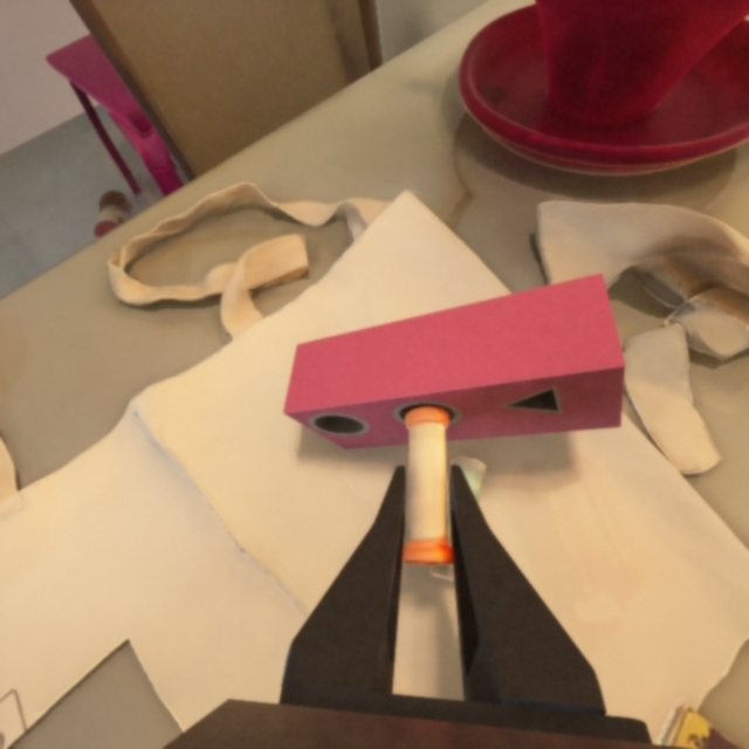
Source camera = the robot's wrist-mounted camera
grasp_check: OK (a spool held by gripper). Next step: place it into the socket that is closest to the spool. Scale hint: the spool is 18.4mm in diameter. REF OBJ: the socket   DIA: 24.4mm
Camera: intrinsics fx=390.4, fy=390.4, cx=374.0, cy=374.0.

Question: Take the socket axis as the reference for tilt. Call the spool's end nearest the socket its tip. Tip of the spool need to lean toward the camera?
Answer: Yes
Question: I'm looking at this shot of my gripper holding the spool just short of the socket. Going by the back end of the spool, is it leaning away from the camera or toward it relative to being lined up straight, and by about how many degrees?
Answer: Toward the camera, 2.0°
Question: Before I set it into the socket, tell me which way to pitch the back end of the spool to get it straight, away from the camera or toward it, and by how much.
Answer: Away from the camera by 2.0°
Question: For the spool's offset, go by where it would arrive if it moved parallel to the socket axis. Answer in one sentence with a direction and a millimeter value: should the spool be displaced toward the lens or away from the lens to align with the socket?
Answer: It should be displaced 2.1 mm away from the lens.
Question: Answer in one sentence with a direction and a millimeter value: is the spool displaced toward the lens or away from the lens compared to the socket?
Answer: It is displaced 2.1 mm toward the lens.
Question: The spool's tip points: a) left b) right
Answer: a
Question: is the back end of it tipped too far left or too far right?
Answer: right
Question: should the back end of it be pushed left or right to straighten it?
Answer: left
